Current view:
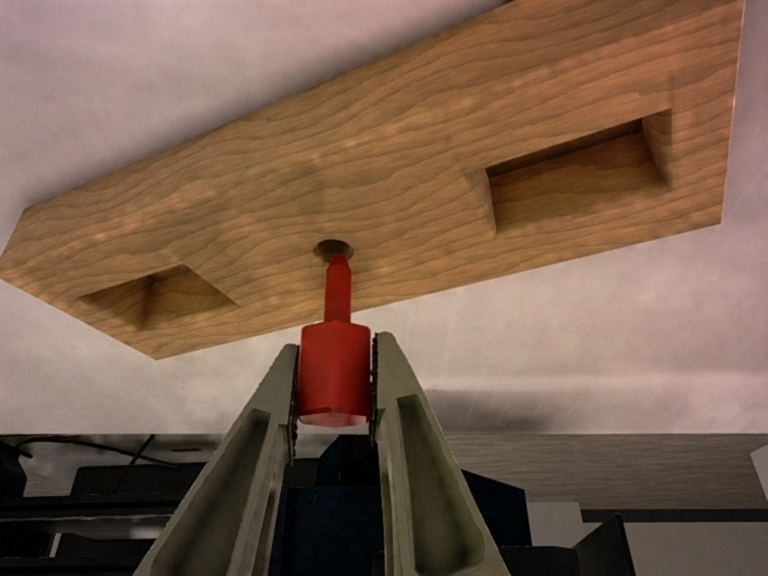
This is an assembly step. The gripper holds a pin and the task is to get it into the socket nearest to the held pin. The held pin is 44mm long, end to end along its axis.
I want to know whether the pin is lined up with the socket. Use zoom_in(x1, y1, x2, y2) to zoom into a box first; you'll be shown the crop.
zoom_in(260, 200, 420, 360)
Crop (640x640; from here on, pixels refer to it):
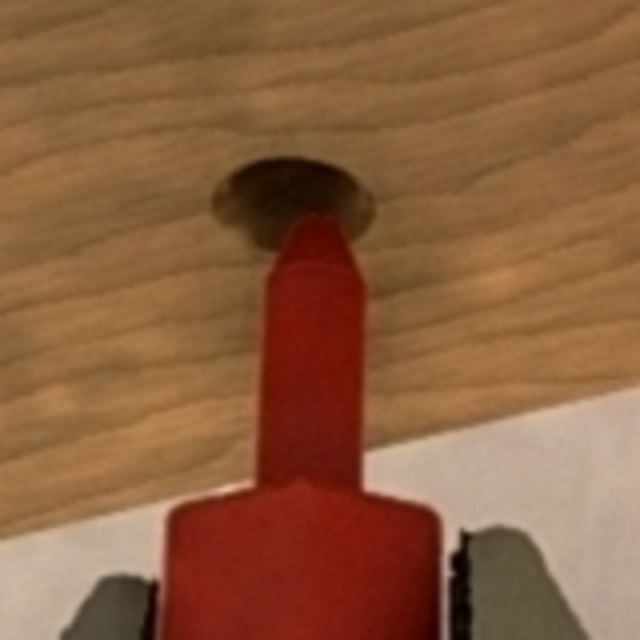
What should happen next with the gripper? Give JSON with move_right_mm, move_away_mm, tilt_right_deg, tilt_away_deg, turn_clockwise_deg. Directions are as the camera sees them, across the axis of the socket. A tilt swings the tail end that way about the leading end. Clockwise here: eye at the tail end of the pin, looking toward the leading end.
{"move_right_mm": -1.7, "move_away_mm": 0.0, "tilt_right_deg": -1, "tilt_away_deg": -7, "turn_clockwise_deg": 0}
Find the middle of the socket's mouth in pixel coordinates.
[293, 207]
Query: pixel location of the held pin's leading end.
[317, 223]
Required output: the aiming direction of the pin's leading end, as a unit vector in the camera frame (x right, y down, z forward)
[-0.01, -0.90, 0.44]
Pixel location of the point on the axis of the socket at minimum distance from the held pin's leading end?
[293, 221]
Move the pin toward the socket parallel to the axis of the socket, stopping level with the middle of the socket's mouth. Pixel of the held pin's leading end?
[318, 209]
